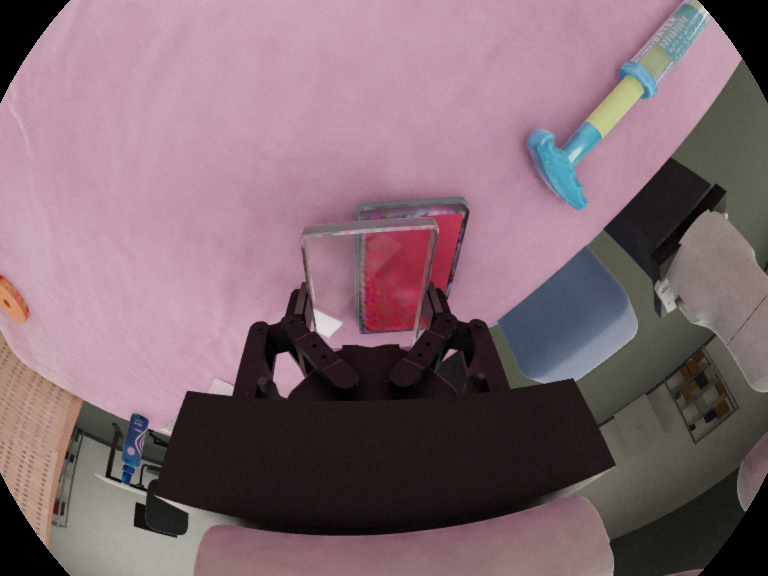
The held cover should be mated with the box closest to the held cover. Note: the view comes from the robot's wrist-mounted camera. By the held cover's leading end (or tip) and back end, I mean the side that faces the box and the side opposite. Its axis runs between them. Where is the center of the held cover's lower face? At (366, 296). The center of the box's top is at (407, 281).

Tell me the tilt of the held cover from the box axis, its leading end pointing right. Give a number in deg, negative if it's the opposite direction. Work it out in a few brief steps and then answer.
Leading end at (366, 296)
10 mm back along its center line: (367, 306)
If it were straight, that would be at (368, 306)
The difference has a component of 0.8 px left
At about 1.46 px/mm, that's 0.8 / 1.46 = 0.5 mm
Its back end leans asin(0.5 / 10) = 3° that way, so its leading end points right
Answer: 3
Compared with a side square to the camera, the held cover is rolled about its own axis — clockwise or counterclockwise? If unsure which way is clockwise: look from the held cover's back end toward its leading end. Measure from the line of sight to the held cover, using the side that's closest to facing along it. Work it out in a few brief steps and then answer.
Across its leading end, its midline runs from (310, 296) to (422, 295)
Square to the camera, that would run from (310, 298) to (422, 294)
So it's rolled about 2° clockwise
Answer: clockwise
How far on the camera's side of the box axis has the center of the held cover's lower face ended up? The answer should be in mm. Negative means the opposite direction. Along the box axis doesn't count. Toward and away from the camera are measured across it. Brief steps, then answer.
Leading end at (366, 296), box at (407, 281)
Gap along the axis ≈ 15.6 mm
Pushed straight on, it lands at (365, 281)
Its miss has a component of 8.5 px towards the camera
Scale that way ≈ 0.98 px/mm
Offset = 8.5 / 0.98 = 8.7 mm
Answer: 8.7
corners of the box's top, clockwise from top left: (356, 212), (470, 211), (440, 328), (359, 335)
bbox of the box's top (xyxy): [356, 211, 470, 335]
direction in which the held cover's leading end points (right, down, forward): [-0.07, -0.68, 0.73]
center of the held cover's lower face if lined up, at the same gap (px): (411, 296)
